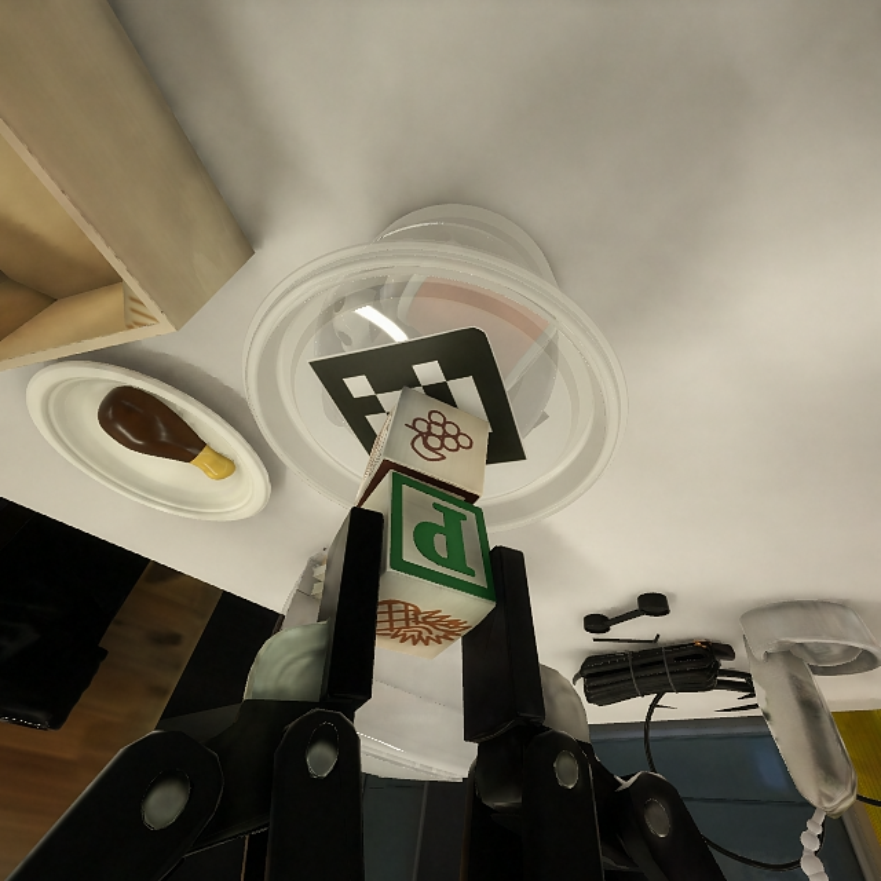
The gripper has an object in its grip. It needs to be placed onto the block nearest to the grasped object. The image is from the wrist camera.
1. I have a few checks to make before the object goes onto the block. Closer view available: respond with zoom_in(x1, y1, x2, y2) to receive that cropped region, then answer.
zoom_in(260, 330, 560, 630)
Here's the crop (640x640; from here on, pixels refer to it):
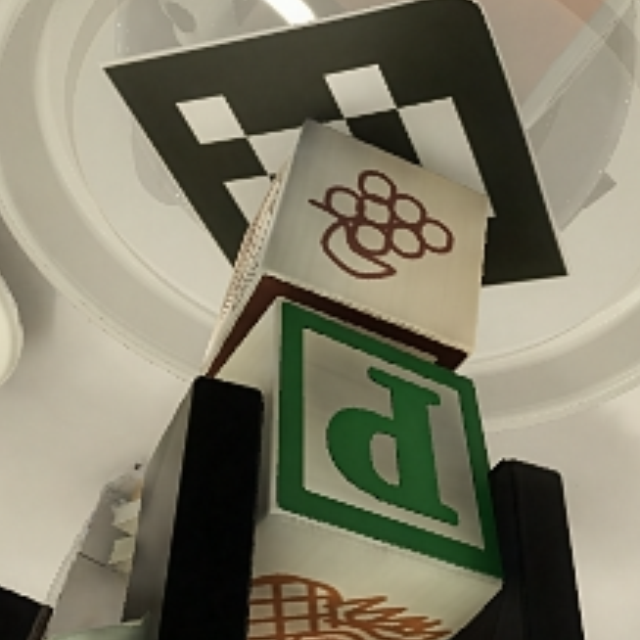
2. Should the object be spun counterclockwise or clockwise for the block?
Counterclockwise
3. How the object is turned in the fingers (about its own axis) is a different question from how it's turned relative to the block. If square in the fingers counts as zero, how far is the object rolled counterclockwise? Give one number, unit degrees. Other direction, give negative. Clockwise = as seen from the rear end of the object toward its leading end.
-8.7
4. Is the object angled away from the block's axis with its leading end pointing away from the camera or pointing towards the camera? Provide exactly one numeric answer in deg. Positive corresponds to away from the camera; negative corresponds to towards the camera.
+9.8
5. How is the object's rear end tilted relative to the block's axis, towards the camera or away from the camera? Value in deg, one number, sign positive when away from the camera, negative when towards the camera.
-9.8
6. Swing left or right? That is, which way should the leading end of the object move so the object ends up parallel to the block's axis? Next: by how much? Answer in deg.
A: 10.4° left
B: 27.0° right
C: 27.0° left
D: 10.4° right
D
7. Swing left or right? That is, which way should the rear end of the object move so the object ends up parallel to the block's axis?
left
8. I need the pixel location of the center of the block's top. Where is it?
(327, 370)
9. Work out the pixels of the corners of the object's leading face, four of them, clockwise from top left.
(278, 293), (477, 378), (354, 498), (166, 435)
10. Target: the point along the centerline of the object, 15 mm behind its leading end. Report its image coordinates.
(322, 504)
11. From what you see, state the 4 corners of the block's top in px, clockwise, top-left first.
(259, 268), (477, 354), (382, 452), (193, 384)
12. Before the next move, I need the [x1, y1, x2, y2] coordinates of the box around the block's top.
[193, 268, 477, 452]
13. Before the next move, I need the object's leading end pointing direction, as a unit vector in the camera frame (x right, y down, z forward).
[-0.07, -0.63, 0.77]
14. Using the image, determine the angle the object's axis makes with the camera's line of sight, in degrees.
49.4
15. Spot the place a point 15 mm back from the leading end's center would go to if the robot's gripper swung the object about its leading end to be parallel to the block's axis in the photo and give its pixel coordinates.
(297, 513)
